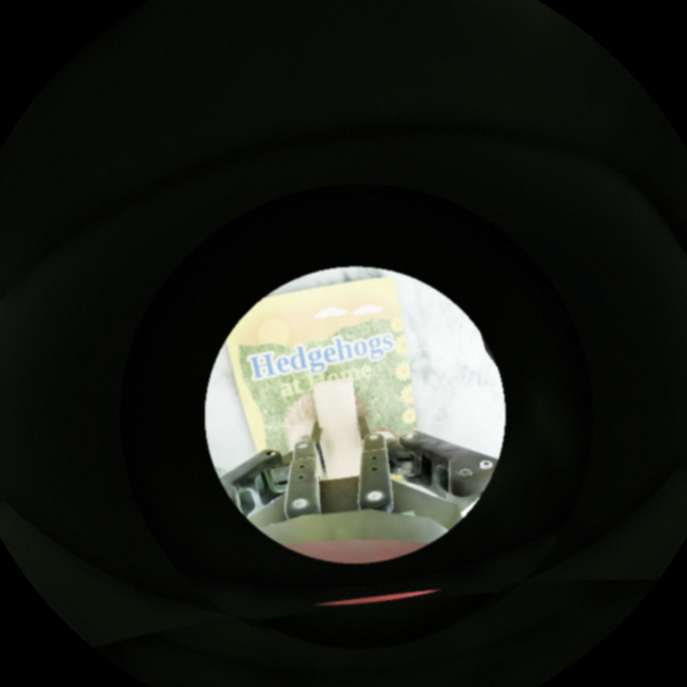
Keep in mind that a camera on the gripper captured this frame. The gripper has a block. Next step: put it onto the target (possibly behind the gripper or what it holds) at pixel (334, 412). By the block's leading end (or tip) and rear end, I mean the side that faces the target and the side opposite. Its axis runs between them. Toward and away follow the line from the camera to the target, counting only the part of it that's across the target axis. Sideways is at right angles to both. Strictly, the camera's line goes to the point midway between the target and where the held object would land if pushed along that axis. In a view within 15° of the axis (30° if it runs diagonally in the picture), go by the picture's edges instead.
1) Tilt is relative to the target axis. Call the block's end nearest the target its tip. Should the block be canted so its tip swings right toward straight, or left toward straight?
Left
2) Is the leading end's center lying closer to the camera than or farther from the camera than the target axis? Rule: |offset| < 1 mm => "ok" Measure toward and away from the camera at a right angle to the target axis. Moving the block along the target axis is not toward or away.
farther
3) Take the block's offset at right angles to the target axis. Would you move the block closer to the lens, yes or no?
Yes
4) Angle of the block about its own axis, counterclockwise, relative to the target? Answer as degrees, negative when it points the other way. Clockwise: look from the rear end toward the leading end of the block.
-4
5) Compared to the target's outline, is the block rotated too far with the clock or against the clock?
with
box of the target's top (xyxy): [219, 275, 421, 522]
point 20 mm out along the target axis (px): [340, 422]
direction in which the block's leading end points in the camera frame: [-0.01, -0.09, 1.00]
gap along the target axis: 15.1 mm
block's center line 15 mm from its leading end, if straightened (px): [345, 439]
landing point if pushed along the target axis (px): [336, 422]
